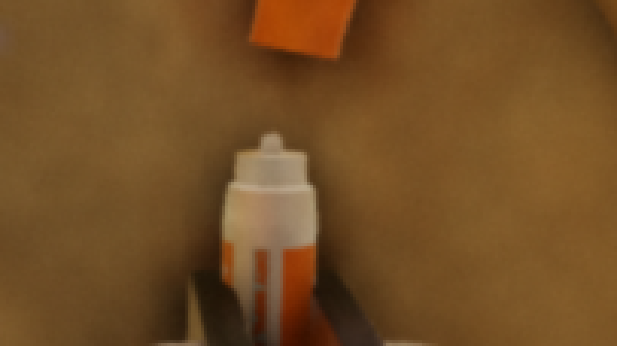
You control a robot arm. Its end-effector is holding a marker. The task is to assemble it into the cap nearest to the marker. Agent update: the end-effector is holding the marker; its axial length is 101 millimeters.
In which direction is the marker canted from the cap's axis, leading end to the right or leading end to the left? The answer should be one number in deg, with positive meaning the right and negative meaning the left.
-12
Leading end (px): (271, 132)
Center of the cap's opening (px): (293, 50)
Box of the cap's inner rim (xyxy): [254, 42, 333, 58]
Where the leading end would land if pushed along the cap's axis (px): (292, 50)
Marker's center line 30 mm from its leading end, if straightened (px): (235, 284)
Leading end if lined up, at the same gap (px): (272, 134)
